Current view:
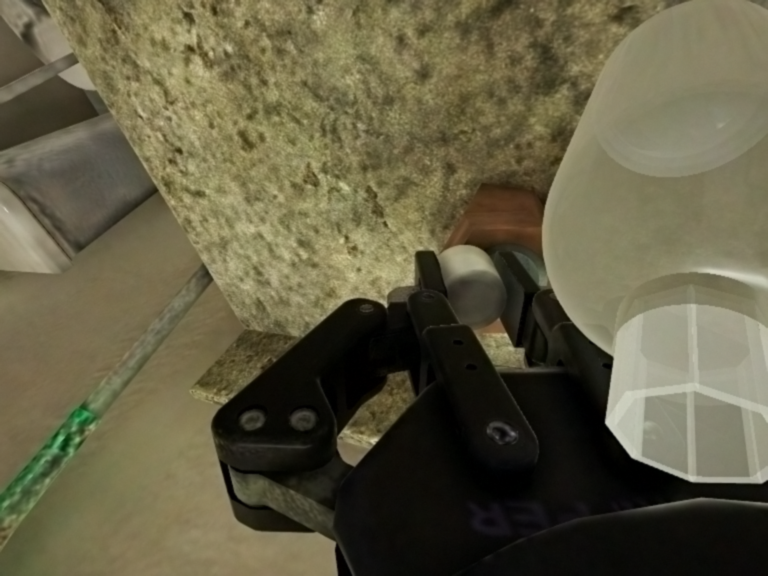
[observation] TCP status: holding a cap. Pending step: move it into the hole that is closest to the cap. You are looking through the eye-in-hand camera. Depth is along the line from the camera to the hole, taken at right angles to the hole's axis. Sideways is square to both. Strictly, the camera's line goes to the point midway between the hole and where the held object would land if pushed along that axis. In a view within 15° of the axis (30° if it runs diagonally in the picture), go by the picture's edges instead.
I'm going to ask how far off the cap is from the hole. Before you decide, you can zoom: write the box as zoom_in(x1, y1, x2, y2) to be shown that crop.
zoom_in(320, 140, 590, 410)
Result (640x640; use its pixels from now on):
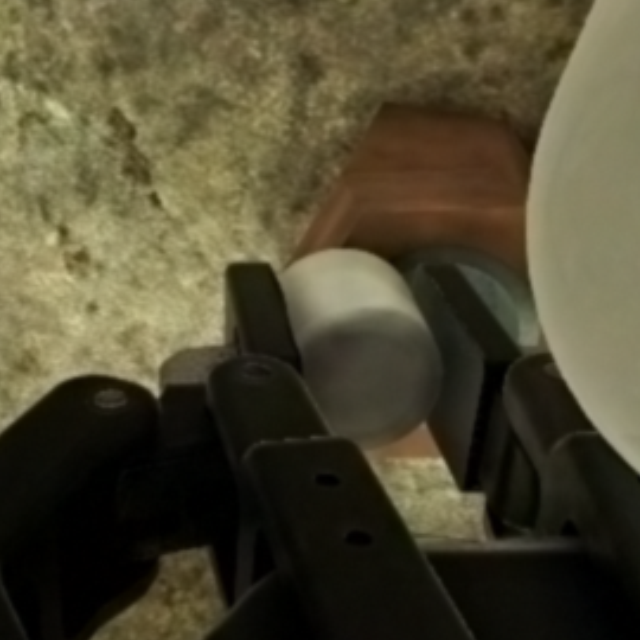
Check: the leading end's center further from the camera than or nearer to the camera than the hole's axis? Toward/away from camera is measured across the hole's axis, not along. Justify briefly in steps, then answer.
Leading end at (335, 319), hole at (436, 340)
Gap along the axis ≈ 9.0 mm
Pushed straight in, it lands at (329, 300)
Its miss has a component of 80.0 px nearer to the camera
Scale that way ≈ 5.01 px/mm
Offset = 80.0 / 5.01 = 16.0 mm
Answer: nearer
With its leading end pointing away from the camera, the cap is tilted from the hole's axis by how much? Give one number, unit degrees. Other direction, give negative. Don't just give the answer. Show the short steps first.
Leading end at (335, 319)
20 mm back along its center line: (355, 374)
If it were straight, that would be at (352, 367)
The difference has a component of 7.4 px further from the camera
At about 5.83 px/mm, that's 7.4 / 5.83 = 1.3 mm
Its tail end leans asin(1.3 / 20) = 4° that way, so its leading end points nearer to the camera
Answer: -4
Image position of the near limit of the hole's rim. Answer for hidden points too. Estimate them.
(405, 271)
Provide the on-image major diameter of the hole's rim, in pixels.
168 px
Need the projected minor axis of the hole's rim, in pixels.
146 px
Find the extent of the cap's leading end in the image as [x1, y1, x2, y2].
[259, 247, 412, 386]
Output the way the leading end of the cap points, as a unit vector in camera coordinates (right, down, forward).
[0.01, -0.46, 0.89]
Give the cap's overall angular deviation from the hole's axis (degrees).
4 degrees
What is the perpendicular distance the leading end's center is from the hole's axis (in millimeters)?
21.4 mm
